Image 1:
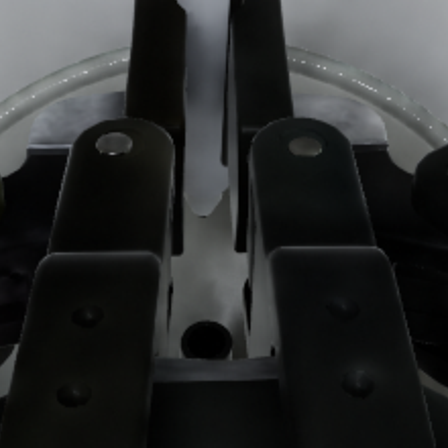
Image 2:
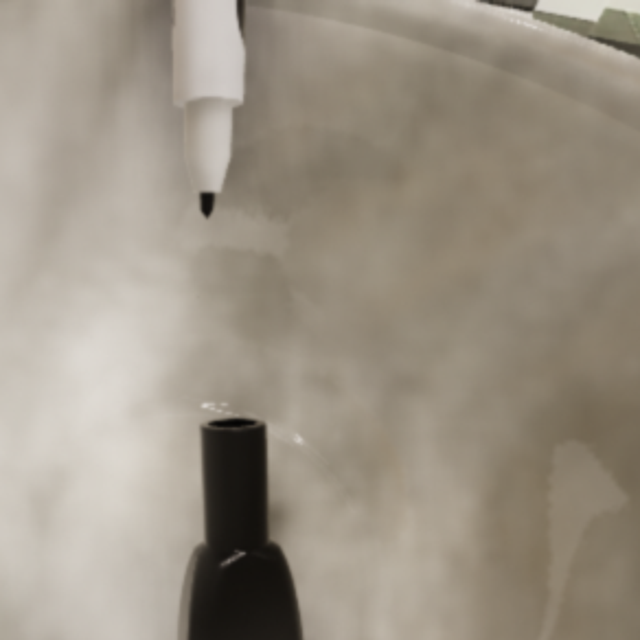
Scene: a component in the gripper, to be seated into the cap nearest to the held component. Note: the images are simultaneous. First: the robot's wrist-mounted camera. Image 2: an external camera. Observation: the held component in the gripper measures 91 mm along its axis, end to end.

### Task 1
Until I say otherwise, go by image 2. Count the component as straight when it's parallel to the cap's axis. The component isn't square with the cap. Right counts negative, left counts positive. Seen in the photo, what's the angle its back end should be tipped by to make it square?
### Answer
3°
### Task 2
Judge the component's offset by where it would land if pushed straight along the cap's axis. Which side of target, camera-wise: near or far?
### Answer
Far.
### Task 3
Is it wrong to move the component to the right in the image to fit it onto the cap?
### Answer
No
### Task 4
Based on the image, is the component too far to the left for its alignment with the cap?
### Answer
Yes
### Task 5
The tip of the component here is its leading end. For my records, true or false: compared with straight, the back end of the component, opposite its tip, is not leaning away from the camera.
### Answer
True
